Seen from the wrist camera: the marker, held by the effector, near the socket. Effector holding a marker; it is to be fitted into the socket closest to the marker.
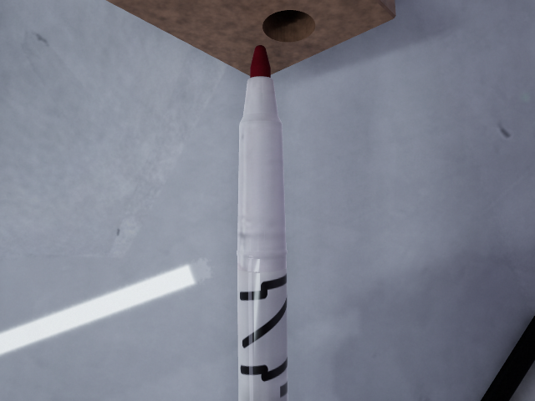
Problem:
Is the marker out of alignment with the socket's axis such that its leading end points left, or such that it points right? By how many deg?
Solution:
0°
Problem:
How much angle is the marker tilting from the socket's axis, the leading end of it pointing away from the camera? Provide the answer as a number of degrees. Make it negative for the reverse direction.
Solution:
-14
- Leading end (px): (260, 45)
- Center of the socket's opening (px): (288, 27)
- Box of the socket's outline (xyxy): [262, 10, 315, 42]
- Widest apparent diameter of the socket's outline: 53 px
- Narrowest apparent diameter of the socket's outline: 32 px
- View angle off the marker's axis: 71°
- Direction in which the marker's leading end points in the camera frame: [-0.01, -1.00, -0.01]
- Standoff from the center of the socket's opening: 2.8 mm
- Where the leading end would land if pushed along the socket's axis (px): (260, 32)
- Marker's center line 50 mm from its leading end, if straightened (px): (258, 323)
